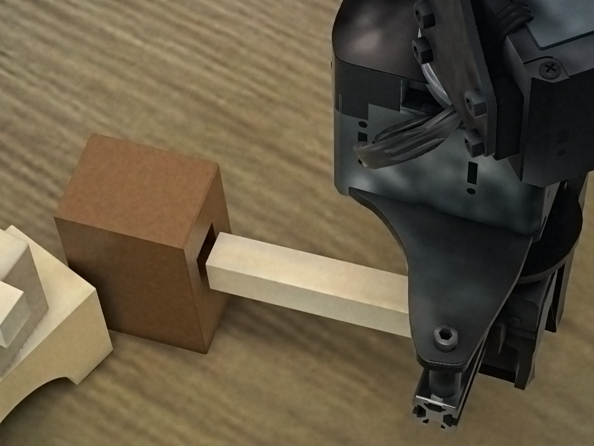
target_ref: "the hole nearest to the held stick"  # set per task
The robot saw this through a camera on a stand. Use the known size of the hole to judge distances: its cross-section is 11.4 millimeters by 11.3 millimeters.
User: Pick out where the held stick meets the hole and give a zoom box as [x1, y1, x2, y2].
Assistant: [170, 160, 360, 350]
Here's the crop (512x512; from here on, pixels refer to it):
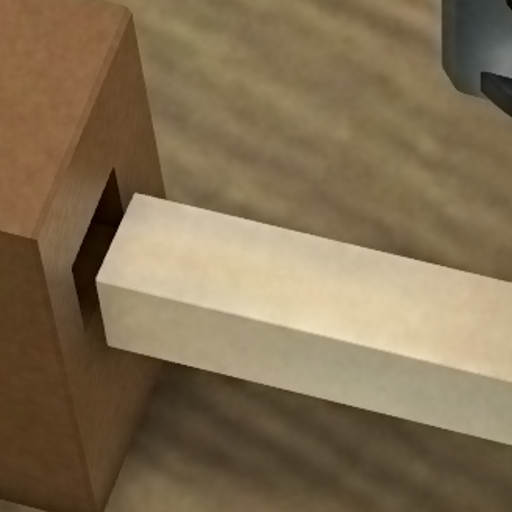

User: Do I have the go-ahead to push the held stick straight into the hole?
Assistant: No. Twist the held stick 4.6° counterclockwise, as seen from its tail end. Move the held stick 1.2 mm up in the image and 3.6 mm toward the camera. Then guide it straight in.

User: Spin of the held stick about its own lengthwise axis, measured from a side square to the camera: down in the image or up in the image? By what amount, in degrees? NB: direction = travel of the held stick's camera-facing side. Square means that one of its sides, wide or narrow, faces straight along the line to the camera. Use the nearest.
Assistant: 33.2° up
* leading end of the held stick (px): (120, 269)
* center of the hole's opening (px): (99, 249)
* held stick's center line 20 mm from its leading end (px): (328, 319)
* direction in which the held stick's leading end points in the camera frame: [-0.94, -0.22, 0.26]
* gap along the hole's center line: 1.3 mm
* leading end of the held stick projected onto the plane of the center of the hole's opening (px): (106, 265)
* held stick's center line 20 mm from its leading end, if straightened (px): (329, 321)
